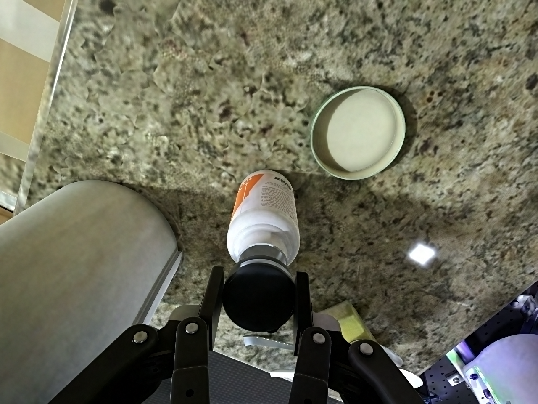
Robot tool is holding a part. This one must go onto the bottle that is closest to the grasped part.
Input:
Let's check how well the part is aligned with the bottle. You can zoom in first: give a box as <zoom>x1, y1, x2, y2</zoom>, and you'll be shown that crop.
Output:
<zoom>200, 210, 340, 350</zoom>
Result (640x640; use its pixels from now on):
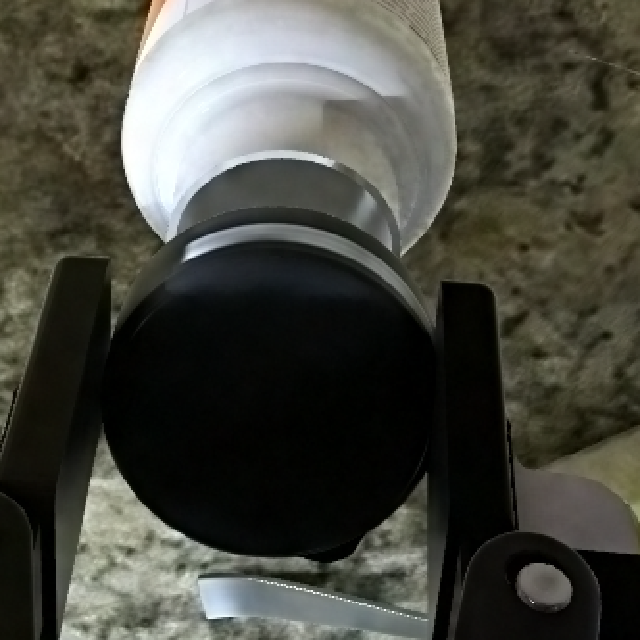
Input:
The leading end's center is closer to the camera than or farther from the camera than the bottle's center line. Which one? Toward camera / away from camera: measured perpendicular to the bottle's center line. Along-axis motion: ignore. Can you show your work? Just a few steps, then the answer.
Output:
Leading end at (275, 353), bottle at (283, 248)
Gap along the axis ≈ 16.4 mm
Pushed straight on, it lands at (280, 270)
Its miss has a component of 21.6 px farther from the camera
Scale that way ≈ 5.98 px/mm
Offset = 21.6 / 5.98 = 3.6 mm
So: Farther
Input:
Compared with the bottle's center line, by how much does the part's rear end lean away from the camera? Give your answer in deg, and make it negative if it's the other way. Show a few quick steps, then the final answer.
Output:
Leading end at (275, 353)
10 mm back along its center line: (272, 396)
If it were straight, that would be at (272, 410)
The difference has a component of 13.4 px closer to the camera
At about 6.43 px/mm, that's 13.4 / 6.43 = 2.1 mm
Its rear end leans asin(2.1 / 10) = 12° that way, so its leading end points farther from the camera
So: -12
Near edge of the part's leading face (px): (284, 203)
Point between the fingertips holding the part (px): (276, 326)
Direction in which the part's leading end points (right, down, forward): [0.01, -0.24, 0.97]
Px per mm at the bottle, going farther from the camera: 6.0
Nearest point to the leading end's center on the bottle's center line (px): (278, 330)
